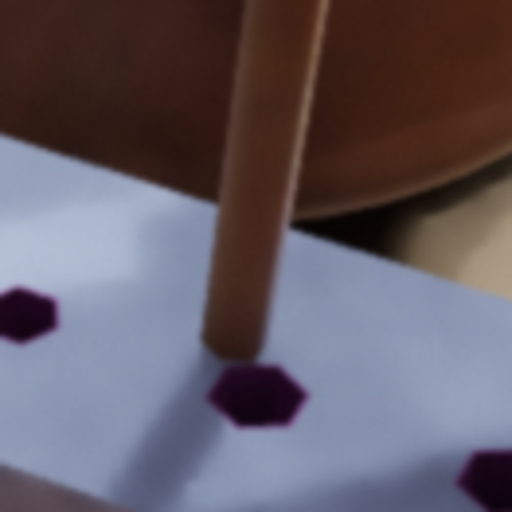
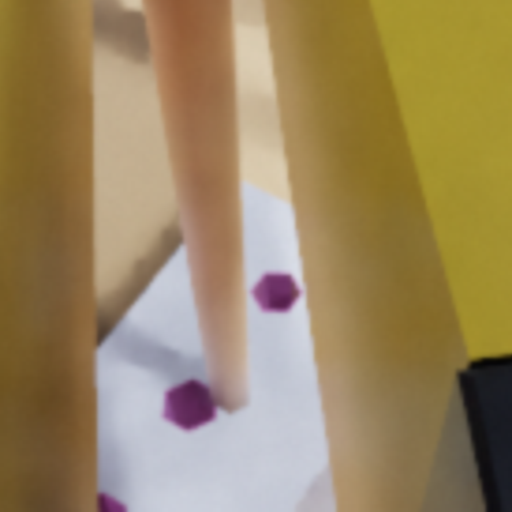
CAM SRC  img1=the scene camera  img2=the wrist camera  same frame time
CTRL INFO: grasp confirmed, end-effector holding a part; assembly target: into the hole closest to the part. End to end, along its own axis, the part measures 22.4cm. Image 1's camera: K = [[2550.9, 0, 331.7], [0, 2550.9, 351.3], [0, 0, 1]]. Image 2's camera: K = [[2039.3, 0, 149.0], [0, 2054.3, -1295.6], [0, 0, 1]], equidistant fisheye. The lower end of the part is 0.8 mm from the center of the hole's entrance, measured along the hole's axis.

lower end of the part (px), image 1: x=234, y=341
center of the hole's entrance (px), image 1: x=258, y=396
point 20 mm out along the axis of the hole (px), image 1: x=273, y=167
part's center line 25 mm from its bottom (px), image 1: x=280, y=40
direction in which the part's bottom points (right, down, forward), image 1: [-0.14, 0.76, 0.64]
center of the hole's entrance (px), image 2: x=190, y=405
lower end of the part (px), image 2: x=231, y=396
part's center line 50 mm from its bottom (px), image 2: x=220, y=290
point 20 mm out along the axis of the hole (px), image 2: x=178, y=356
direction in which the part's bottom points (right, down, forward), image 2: [0.05, 0.86, 0.50]
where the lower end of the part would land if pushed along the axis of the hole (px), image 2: x=231, y=397
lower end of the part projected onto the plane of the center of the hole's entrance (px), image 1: x=233, y=350
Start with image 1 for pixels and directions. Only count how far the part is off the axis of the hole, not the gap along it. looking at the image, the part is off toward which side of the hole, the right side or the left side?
the left side
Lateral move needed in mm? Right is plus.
1.9 mm
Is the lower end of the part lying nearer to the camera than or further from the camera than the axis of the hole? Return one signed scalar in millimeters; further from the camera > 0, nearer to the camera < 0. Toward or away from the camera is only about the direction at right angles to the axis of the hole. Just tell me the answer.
4.5
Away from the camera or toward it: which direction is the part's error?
Away from the camera.
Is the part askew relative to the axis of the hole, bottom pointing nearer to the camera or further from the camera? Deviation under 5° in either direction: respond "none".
none
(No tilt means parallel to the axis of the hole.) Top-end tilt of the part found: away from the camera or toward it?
The top end is tilted 3° away from the camera.
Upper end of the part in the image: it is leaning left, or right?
right
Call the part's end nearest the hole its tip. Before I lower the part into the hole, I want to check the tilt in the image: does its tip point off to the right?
No
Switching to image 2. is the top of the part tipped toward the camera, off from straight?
yes
